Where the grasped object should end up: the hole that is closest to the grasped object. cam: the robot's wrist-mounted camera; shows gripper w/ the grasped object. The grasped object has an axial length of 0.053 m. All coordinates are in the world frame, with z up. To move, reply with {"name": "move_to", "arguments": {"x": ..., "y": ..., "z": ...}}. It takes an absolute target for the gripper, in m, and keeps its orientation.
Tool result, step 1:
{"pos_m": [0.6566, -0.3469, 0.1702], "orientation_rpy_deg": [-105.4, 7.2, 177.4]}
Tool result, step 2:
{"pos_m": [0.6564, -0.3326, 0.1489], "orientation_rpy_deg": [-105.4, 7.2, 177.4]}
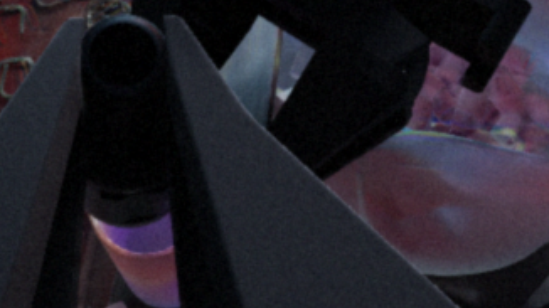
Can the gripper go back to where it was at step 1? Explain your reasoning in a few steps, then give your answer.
Now at [0.6564, -0.3326, 0.1489]
Move by [0.0002, -0.0143, 0.0213]
x: 0.6564 + 0.0002 = 0.6566
y: -0.3326 - 0.0143 = -0.3469
z: 0.1489 + 0.0213 = 0.1702
=> {"name": "move_to", "arguments": {"x": 0.6566, "y": -0.3469, "z": 0.1702}}
